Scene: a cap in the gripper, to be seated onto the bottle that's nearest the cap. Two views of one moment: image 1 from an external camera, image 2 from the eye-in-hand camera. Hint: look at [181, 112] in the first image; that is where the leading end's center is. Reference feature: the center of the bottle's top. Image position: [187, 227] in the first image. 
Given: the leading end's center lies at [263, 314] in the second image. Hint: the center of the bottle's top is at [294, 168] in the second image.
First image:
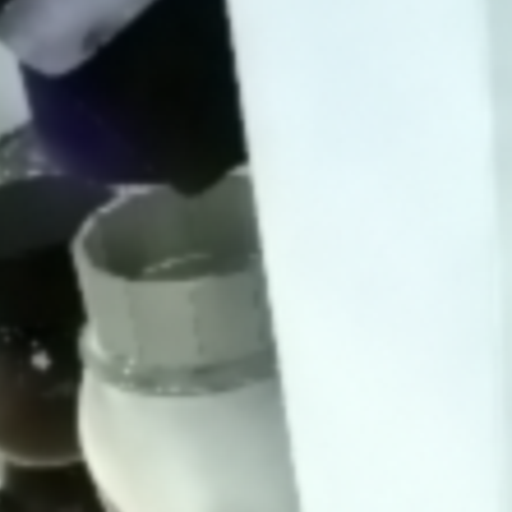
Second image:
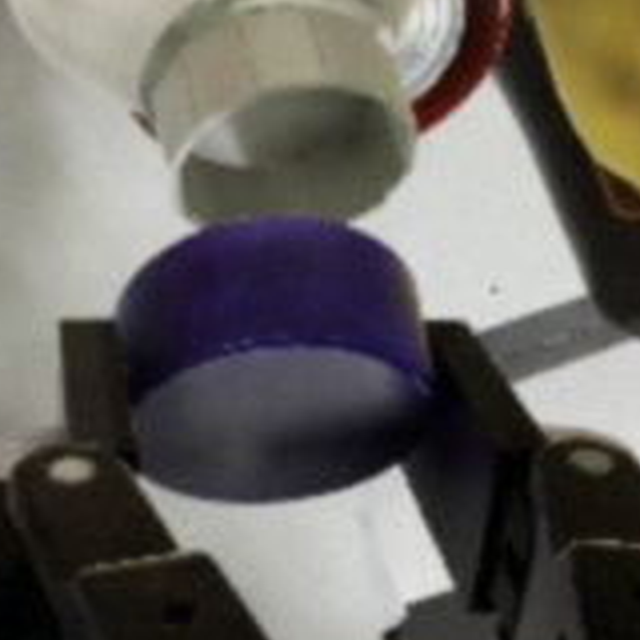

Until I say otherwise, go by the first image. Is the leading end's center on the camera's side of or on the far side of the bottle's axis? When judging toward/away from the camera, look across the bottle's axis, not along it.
Camera's side

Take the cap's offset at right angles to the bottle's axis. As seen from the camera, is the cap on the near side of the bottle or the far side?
near

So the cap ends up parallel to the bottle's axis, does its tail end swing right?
Yes

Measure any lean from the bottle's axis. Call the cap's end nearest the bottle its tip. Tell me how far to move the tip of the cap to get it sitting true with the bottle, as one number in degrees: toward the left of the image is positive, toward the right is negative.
2°

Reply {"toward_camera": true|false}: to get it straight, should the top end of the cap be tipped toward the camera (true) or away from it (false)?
{"toward_camera": false}
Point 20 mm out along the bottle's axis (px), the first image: [167, 108]
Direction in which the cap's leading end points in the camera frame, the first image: [0.10, 0.79, 0.60]
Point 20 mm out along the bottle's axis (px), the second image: [325, 286]
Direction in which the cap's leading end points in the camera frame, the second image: [0.02, -0.79, 0.62]
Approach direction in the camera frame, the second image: [-0.08, -0.80, 0.59]
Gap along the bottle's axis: 22.5 mm
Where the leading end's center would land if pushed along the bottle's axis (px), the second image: [232, 179]
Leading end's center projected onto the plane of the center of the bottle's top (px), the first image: [203, 250]

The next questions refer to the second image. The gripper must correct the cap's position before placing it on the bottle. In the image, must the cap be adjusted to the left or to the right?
To the right

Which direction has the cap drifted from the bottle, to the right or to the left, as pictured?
It has drifted to the left.

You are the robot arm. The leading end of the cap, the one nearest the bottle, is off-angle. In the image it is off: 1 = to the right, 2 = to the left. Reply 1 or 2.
1

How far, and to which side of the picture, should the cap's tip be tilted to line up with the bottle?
5° to the left
